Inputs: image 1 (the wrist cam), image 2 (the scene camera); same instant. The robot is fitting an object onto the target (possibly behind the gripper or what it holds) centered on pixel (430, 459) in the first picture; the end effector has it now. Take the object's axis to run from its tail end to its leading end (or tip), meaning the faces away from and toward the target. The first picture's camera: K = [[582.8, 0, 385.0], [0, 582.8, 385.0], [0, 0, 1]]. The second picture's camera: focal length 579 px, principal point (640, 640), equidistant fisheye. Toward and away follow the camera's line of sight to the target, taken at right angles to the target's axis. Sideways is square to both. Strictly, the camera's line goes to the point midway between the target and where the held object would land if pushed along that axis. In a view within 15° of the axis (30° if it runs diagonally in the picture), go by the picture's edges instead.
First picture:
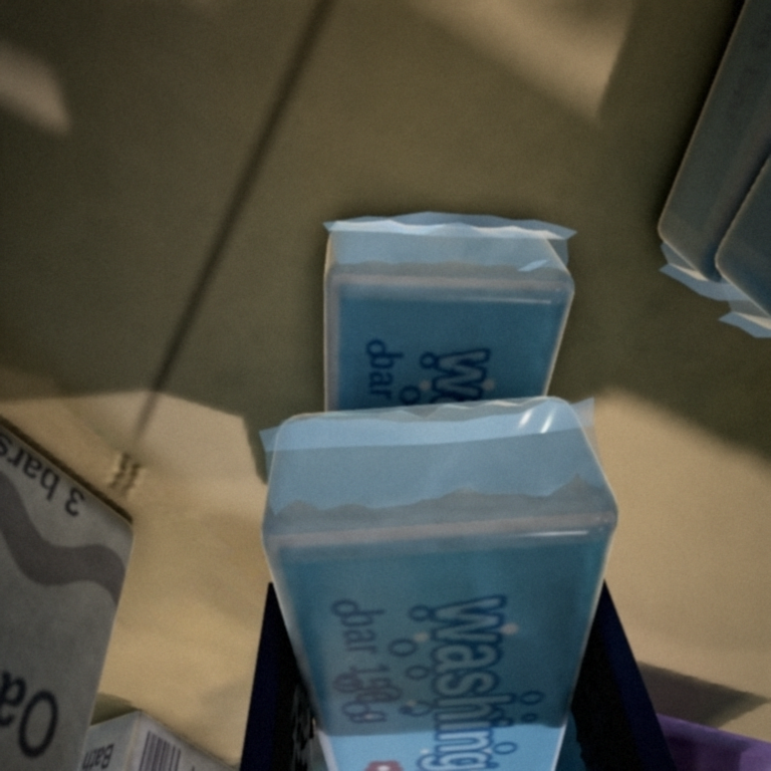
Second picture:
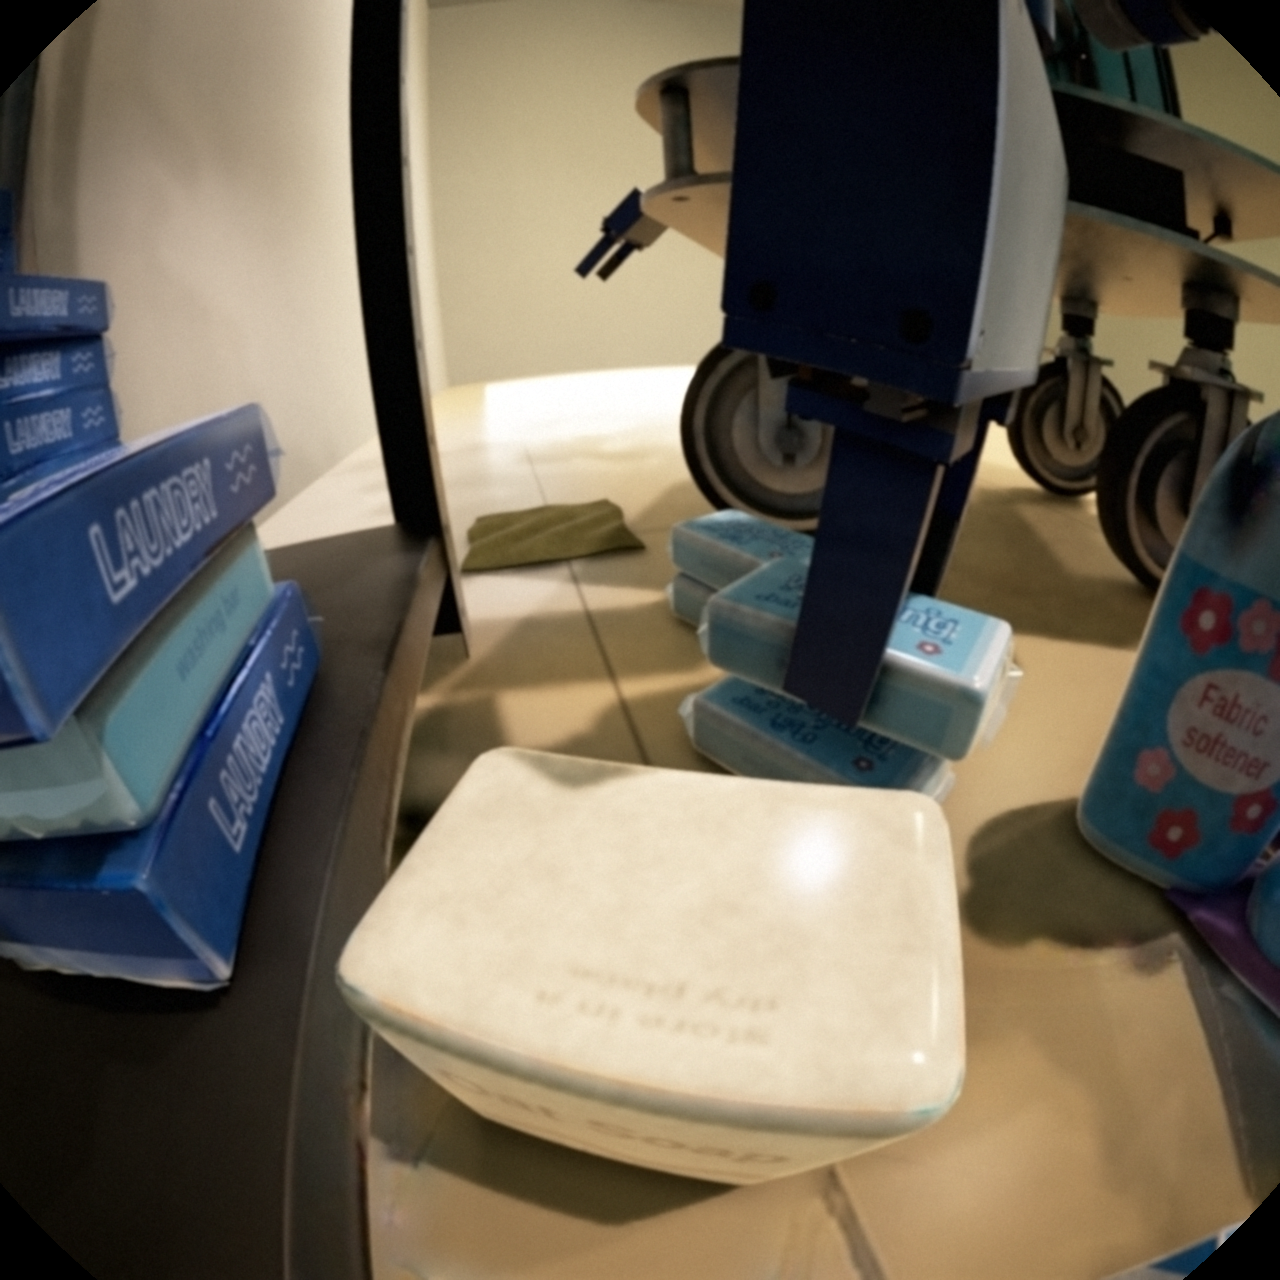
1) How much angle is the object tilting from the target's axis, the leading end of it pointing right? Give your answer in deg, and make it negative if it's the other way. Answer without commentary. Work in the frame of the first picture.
0.3

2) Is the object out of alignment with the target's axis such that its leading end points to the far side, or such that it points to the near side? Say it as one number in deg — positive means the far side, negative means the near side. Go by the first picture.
0.2

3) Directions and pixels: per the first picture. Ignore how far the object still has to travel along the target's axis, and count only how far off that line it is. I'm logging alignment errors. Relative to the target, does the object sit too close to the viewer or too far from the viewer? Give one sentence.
It sits too far from the viewer.

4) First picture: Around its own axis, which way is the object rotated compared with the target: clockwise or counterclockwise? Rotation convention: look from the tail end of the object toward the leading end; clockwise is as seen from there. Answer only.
counterclockwise

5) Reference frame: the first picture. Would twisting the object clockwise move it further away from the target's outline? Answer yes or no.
No

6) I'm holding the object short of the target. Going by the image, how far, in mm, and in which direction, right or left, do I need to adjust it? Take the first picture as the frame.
3.8 mm, right

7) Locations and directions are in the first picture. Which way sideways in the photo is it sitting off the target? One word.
left
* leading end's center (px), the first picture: (428, 569)
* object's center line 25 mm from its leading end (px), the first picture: (441, 682)
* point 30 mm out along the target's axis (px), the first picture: (446, 563)
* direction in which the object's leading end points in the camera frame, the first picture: [-0.04, -0.59, 0.81]
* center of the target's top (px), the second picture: (822, 716)
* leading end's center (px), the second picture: (853, 680)
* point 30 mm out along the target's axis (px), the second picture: (832, 649)
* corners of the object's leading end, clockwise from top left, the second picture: (706, 667), (774, 616), (992, 691), (959, 768)
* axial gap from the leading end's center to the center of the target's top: 22.9 mm
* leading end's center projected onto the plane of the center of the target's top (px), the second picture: (844, 731)
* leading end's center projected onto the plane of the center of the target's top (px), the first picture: (419, 492)
